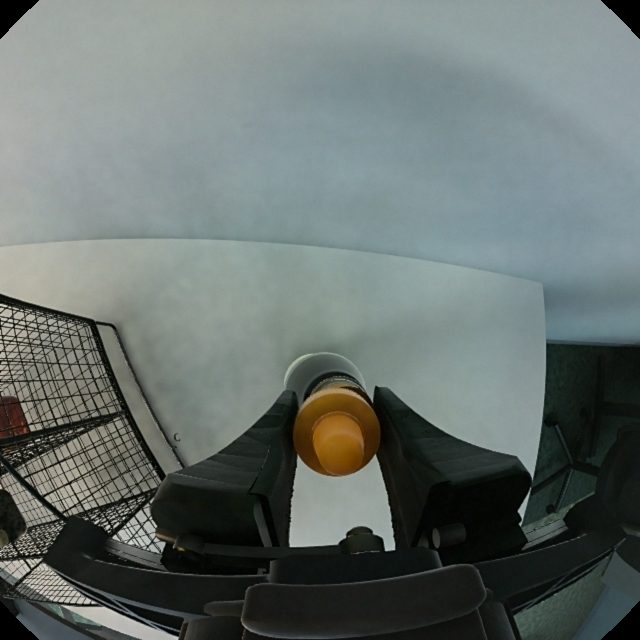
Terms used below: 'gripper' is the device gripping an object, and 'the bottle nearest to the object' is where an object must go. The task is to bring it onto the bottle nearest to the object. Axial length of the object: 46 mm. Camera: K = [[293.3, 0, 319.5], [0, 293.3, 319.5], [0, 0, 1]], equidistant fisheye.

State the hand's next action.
Tilt the object's tail end 7.3° right and 3.5° down in the image, pivoting on its leading end. Move the object 7 mm right and 2 mm up in the image. Then slide it straight on.
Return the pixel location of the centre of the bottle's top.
(346,414)
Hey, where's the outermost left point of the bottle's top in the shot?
(317,415)
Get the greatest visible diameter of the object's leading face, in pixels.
79 px
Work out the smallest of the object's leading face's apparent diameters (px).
75 px
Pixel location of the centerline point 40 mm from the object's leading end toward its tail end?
(341,454)
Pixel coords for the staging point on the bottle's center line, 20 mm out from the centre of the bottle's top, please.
(357,424)
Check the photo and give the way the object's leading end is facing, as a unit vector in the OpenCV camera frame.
[0.01, 0.17, 0.98]
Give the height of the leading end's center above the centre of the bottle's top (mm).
13 mm
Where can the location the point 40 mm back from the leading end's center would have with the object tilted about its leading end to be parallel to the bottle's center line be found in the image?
(360,461)
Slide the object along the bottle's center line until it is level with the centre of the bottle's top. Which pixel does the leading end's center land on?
(330,419)
